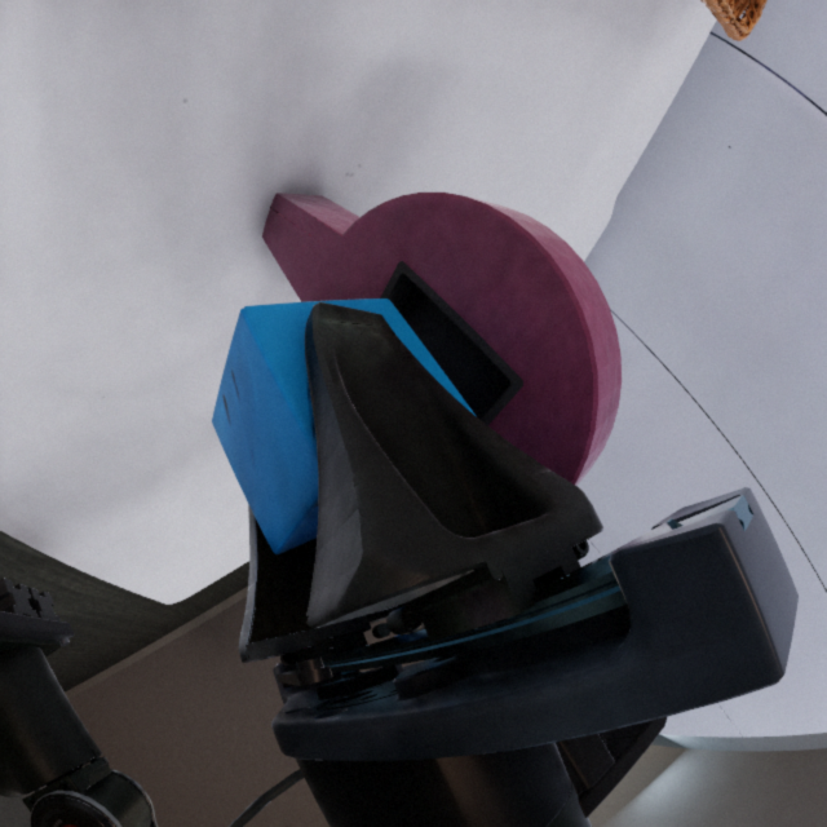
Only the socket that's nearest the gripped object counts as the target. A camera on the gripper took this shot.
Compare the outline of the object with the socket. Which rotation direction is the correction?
Counterclockwise

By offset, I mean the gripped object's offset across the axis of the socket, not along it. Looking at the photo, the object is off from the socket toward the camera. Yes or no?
No

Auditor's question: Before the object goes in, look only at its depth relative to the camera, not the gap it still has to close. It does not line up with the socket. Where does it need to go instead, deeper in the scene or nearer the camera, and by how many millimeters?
Nearer the camera, 2 mm

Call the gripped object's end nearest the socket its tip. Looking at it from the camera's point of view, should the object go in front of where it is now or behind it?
front

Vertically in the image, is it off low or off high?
Low

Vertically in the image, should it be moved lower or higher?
Higher

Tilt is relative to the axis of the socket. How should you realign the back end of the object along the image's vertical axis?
Tilt it down

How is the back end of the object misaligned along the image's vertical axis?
Tilted up
